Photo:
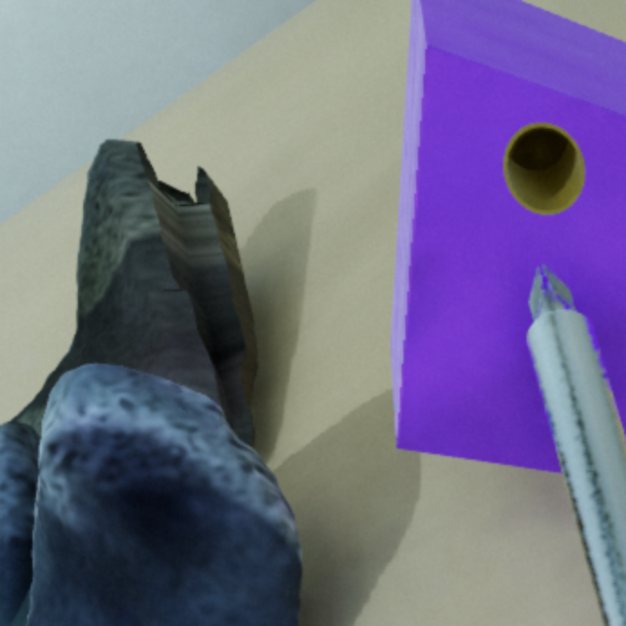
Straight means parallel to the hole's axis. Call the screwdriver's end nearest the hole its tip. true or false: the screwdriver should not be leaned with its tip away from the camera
false

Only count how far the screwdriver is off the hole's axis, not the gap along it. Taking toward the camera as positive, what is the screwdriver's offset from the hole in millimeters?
-3.5 mm

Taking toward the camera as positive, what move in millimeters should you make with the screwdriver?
3.5 mm

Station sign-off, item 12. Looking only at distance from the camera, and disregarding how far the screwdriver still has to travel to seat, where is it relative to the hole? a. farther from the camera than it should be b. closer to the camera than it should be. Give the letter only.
a

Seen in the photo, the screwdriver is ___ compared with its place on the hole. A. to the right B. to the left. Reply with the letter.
B

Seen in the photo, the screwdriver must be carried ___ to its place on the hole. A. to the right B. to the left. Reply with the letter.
A

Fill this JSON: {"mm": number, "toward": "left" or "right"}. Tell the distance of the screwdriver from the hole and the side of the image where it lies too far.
{"mm": 4.0, "toward": "left"}
